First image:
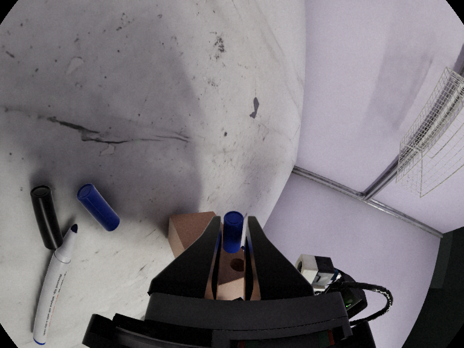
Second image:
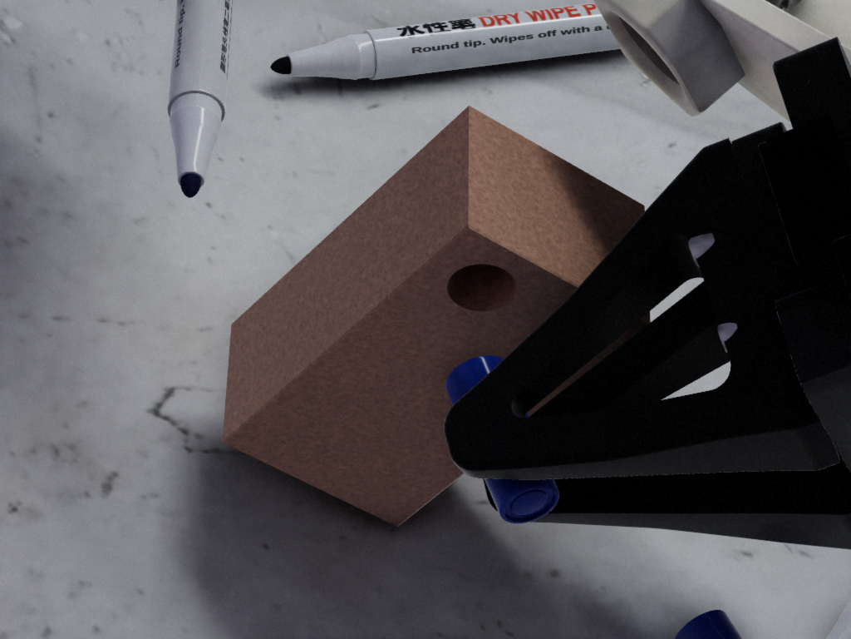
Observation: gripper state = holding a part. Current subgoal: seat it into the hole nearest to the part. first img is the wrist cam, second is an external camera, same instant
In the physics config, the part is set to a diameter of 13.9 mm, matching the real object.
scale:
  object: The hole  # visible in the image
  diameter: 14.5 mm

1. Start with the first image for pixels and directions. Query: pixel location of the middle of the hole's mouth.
(238, 264)

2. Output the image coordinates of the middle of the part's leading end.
(231, 245)

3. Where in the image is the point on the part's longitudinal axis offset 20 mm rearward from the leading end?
(232, 230)

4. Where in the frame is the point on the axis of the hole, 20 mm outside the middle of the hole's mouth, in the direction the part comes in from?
(245, 247)

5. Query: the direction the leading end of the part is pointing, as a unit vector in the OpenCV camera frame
[-0.04, 0.80, 0.60]

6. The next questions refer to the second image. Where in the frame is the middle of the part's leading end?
(476, 376)

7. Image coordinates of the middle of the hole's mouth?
(481, 287)

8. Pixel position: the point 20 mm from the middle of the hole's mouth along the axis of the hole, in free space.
(481, 359)

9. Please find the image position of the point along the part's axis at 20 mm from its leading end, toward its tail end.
(507, 451)

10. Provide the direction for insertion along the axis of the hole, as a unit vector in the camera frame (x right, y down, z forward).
[0.01, -0.74, 0.67]

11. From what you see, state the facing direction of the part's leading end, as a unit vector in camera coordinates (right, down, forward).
[-0.31, -0.75, 0.59]

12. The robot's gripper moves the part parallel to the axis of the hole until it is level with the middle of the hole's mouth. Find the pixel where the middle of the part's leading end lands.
(476, 321)

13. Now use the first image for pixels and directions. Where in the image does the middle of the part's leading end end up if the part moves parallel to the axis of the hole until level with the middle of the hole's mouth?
(227, 258)

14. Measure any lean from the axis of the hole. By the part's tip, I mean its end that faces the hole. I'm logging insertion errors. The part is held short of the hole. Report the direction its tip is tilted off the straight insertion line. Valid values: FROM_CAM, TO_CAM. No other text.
FROM_CAM

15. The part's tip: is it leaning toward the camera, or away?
away

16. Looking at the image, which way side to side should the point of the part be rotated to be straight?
Left

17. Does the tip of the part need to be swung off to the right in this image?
No.

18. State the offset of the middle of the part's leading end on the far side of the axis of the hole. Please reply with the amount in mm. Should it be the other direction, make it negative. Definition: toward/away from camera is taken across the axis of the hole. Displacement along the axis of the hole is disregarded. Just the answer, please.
2.3

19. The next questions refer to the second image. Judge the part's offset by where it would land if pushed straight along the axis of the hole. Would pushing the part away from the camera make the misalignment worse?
Yes

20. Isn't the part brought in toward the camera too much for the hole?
No

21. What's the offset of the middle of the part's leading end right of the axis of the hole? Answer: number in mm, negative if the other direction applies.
-1.0

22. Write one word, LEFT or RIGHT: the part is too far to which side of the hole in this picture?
LEFT
